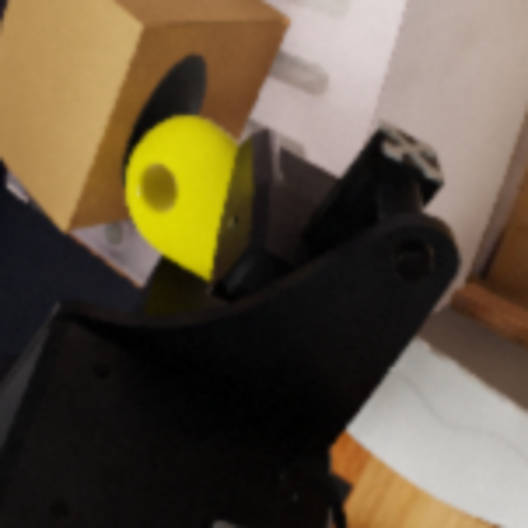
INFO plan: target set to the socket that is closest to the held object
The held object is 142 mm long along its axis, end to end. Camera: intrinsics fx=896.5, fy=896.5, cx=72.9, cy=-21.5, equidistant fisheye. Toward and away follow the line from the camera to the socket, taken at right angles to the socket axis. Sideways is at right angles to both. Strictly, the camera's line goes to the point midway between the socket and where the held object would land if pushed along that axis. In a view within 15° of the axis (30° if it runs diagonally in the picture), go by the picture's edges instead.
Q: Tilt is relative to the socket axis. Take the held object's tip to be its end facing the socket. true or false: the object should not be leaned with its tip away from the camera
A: false
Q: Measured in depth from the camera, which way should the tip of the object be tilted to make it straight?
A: Away from the camera
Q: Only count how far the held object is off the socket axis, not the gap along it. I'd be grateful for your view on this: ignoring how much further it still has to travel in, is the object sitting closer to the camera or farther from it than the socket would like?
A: closer
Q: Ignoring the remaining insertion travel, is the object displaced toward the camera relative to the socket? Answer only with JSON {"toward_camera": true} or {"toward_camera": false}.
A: {"toward_camera": true}
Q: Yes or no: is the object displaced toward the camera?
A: Yes
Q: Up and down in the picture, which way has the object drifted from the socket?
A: Down
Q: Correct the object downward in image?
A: No
